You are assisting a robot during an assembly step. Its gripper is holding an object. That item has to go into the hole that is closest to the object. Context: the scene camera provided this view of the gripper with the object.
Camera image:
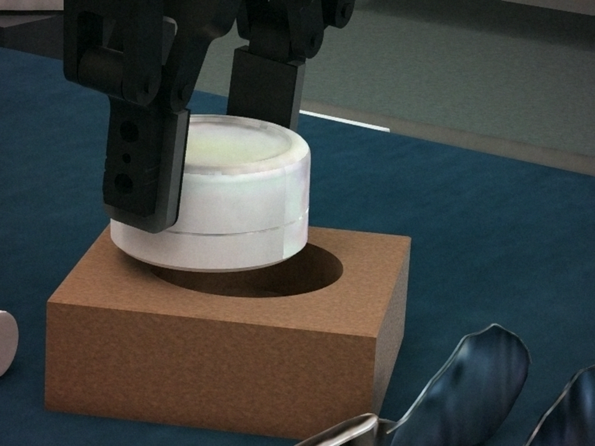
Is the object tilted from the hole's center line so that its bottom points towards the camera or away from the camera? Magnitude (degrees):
1.2° away
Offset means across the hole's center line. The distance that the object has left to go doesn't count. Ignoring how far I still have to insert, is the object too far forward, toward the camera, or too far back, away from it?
It's too far back.
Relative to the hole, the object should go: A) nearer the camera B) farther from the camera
A
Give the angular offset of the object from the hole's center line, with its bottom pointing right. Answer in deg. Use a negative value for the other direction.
1.1
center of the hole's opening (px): (244, 263)
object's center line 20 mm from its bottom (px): (210, 177)
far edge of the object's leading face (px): (211, 208)
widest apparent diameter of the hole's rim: 198 px
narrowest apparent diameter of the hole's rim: 65 px
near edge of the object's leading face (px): (206, 274)
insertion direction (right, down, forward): [-0.06, 0.95, 0.31]
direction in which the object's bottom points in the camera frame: [-0.04, 0.94, 0.33]
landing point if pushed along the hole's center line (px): (208, 259)
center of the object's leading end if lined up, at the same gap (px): (245, 244)
